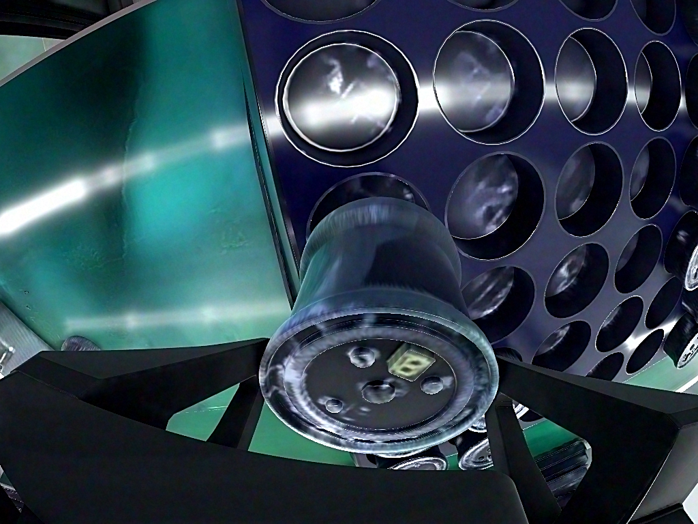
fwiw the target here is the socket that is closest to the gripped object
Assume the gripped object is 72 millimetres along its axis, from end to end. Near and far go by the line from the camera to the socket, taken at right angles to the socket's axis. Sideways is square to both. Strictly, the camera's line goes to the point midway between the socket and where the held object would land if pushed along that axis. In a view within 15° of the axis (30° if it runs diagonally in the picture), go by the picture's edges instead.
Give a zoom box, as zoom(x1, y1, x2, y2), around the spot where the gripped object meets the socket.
zoom(160, 80, 590, 510)
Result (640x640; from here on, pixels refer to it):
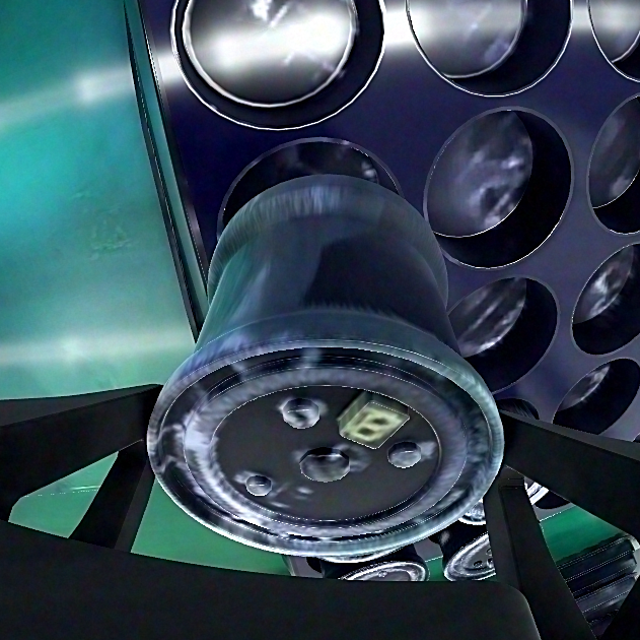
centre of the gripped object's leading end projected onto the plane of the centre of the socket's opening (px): [302, 220]
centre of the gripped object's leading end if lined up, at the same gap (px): [342, 291]
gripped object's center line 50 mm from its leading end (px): [326, 399]
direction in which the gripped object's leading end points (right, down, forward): [0.08, -0.52, 0.85]
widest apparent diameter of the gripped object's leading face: 228 px
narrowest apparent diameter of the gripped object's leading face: 194 px
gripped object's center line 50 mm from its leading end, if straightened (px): [370, 386]
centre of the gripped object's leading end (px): [327, 281]
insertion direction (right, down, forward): [-0.12, -0.46, 0.88]
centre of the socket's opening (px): [314, 229]
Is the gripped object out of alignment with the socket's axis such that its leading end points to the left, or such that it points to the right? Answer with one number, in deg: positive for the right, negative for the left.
12
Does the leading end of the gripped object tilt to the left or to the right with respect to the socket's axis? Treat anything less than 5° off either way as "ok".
right
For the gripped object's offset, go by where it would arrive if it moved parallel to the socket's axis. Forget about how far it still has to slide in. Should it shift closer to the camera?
No
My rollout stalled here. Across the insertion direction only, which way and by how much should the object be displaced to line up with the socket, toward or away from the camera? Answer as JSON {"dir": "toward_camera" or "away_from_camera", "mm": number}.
{"dir": "away_from_camera", "mm": 6}
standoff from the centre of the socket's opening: 50 mm
